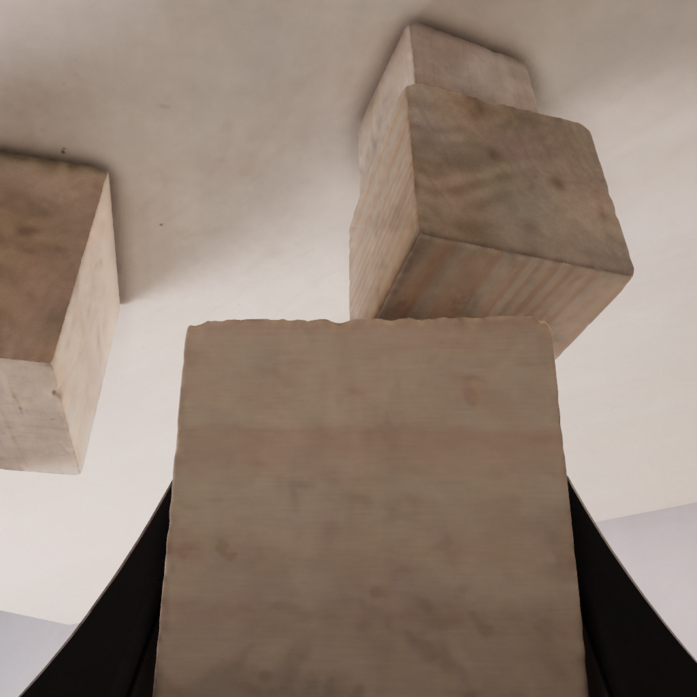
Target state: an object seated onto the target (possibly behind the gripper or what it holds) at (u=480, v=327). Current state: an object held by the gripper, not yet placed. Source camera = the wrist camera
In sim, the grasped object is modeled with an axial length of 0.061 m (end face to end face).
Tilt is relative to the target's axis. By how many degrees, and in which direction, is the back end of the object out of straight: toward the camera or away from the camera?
15°, away from the camera
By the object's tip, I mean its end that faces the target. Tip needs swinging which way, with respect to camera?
Away from the camera.
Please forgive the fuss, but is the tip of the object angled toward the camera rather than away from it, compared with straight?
Yes
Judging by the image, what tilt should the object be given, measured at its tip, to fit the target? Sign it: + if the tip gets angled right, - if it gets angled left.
-3°
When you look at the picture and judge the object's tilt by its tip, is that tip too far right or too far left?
The tip is too far right.
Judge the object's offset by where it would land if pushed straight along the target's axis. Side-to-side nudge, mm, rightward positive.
25 mm
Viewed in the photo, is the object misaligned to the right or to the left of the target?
Left
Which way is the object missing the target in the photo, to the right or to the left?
It's missing it to the left.
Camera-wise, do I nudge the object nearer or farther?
farther
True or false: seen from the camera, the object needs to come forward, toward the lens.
False
